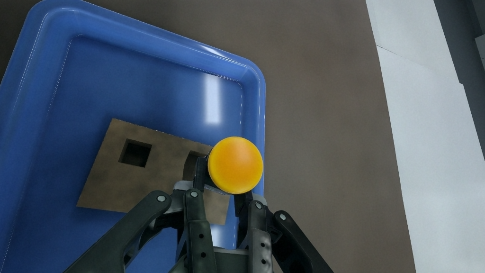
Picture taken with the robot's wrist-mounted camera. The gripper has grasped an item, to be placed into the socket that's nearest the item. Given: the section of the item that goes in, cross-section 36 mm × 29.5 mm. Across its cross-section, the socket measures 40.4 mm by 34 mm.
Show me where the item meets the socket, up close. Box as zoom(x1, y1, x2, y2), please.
zoom(160, 110, 290, 240)
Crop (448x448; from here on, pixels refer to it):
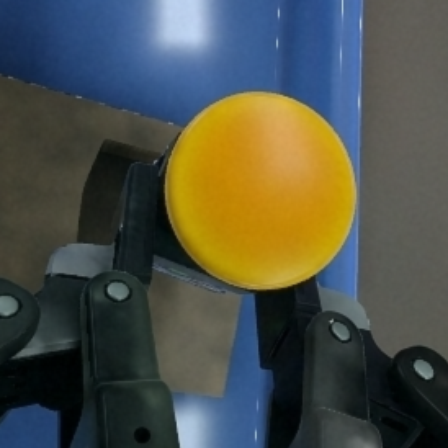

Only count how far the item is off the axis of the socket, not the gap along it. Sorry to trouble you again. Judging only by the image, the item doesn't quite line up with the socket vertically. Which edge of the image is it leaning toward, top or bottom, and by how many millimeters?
Bottom, 9 mm

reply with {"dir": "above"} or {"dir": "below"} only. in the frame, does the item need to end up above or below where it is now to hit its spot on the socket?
{"dir": "above"}

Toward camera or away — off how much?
4 mm away from the camera.

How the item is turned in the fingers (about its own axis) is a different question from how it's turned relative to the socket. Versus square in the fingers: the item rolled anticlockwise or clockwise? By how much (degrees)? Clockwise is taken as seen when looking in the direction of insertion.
10° clockwise

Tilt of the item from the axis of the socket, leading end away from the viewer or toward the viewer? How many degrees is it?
6° away

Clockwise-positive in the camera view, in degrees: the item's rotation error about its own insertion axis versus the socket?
10°

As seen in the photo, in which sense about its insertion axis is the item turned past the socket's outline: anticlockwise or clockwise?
clockwise

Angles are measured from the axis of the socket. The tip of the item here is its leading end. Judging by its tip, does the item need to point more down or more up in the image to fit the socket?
up

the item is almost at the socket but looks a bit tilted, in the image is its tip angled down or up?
its tip is angled down.

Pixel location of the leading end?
(185, 228)

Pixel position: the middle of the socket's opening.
(145, 202)

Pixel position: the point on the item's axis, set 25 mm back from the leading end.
(205, 217)

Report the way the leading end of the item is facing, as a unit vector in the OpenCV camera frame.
[-0.33, 0.29, 0.90]

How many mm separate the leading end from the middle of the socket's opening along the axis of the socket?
Unclear when looking along the axis: about 10 to 34 mm. A side view would help.

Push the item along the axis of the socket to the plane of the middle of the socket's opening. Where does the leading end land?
(159, 229)

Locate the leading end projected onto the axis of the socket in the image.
(169, 197)
